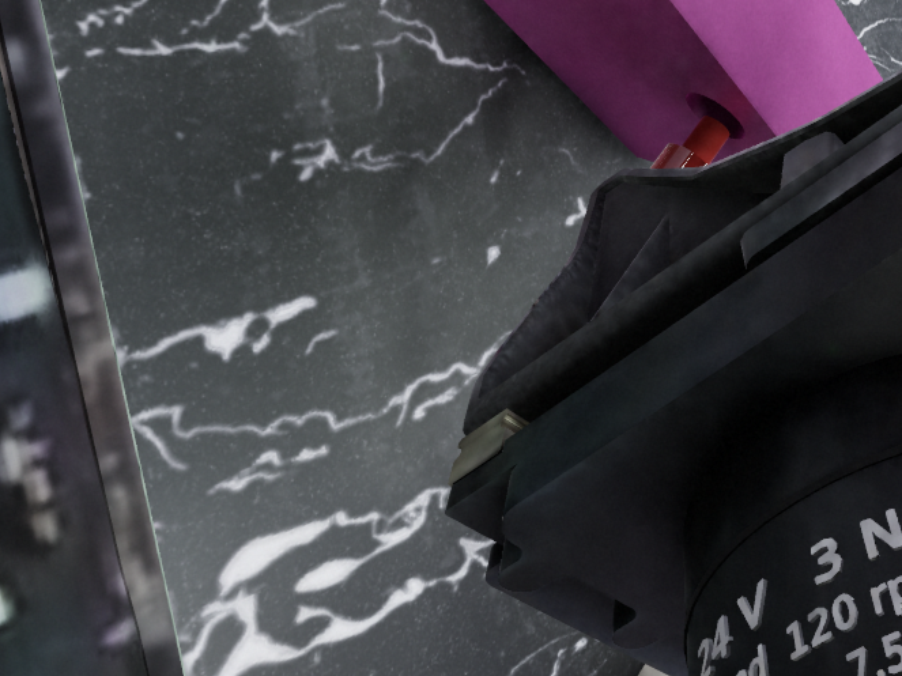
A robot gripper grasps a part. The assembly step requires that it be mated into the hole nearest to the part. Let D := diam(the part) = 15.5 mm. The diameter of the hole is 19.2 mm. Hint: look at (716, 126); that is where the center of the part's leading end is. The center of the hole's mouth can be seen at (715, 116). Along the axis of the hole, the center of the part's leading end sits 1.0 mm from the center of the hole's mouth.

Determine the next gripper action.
Move the part 1.8 mm to the left and 3.4 mm toward the viewer. Then push it straight in.
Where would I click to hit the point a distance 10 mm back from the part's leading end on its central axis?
(695, 155)
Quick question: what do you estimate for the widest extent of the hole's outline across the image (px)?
71 px
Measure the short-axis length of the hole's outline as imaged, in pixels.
24 px
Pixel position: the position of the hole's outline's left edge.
(686, 95)
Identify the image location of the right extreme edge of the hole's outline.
(743, 137)
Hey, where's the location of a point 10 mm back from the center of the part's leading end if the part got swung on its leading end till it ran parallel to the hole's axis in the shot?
(695, 155)
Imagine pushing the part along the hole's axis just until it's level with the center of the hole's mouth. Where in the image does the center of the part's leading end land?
(718, 123)
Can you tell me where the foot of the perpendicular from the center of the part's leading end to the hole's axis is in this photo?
(713, 119)
